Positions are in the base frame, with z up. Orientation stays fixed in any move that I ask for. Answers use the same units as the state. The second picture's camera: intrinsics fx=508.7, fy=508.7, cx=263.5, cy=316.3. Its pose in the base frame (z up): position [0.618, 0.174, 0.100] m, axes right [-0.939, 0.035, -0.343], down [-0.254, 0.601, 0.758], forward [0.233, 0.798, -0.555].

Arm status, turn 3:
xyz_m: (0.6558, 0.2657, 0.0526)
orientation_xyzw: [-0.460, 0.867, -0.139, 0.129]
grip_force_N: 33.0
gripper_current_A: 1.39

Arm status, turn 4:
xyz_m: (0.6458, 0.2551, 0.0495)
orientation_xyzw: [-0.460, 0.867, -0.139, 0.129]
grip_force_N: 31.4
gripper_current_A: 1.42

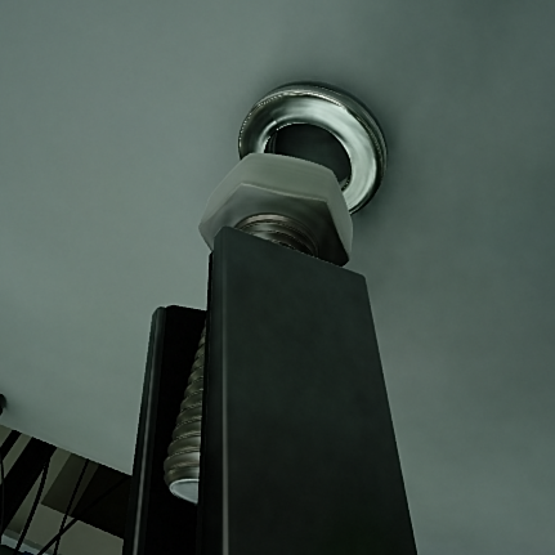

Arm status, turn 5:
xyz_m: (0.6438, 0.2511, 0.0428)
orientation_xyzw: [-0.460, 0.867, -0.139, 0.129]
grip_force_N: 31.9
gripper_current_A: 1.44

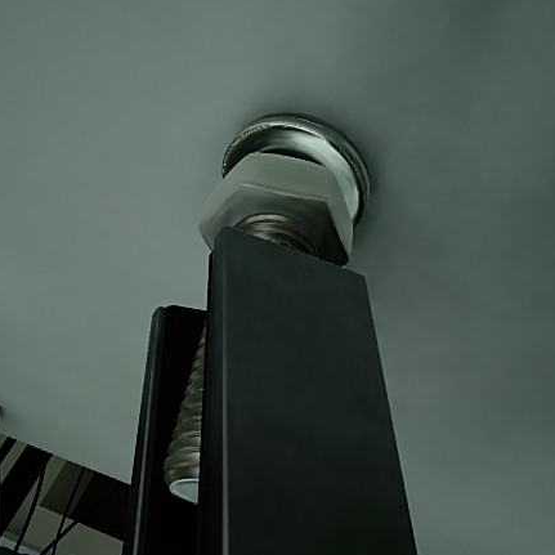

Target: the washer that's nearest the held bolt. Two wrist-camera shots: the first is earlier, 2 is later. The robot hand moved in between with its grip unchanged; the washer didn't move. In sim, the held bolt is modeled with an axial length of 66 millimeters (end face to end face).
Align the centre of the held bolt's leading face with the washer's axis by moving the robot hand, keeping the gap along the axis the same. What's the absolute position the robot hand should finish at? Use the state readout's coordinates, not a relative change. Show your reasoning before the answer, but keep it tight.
Now at (0.6438, 0.2511, 0.0428)
Move by (0.0008, 0.0023, 0.0000)
x: 0.6438 + 0.0008 = 0.6446
y: 0.2511 + 0.0023 = 0.2534
z: 0.0428 + 0.0000 = 0.0428
Answer: (0.6446, 0.2534, 0.0428)
